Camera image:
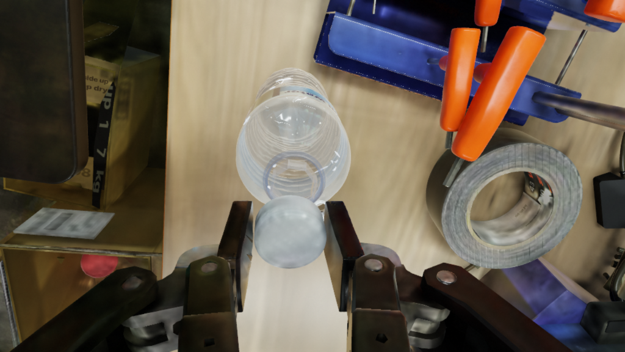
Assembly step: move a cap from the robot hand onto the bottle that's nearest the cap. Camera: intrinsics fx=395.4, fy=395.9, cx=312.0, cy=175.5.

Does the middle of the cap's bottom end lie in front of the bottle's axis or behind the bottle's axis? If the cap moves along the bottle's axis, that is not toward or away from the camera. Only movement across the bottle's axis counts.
Behind
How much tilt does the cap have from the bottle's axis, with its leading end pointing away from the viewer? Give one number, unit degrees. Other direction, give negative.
-8
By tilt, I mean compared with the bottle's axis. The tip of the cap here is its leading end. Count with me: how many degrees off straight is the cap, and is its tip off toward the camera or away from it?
8 degrees, toward the camera.
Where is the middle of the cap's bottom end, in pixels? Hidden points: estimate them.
x=289, y=224
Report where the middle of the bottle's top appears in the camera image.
x=293, y=188
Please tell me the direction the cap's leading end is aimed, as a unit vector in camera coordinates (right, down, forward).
[-0.07, -0.50, 0.86]
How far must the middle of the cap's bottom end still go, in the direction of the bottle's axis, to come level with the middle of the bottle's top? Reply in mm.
28.8 mm
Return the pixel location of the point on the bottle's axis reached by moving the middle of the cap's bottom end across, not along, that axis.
x=292, y=219
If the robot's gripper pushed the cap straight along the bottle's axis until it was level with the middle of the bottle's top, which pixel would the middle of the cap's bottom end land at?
x=290, y=192
